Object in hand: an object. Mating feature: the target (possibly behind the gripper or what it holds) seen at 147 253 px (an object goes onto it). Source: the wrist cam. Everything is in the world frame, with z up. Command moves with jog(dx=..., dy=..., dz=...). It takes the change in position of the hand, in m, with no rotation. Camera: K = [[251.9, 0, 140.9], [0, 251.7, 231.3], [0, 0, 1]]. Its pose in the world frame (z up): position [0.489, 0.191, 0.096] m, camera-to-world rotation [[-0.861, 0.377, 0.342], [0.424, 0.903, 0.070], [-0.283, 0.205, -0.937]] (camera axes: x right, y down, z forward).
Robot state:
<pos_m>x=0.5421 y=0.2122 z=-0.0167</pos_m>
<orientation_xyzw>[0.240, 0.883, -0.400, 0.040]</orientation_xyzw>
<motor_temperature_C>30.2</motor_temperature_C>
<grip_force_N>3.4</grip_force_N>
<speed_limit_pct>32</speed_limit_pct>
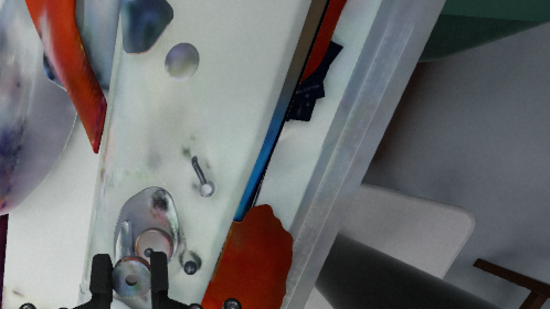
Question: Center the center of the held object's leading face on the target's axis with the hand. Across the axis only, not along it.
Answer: jog(dx=-0.0012, dy=-0.0019, dz=0.0000)

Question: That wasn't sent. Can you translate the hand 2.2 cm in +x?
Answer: jog(dx=0.0220, dy=0.0000, dz=0.0000)
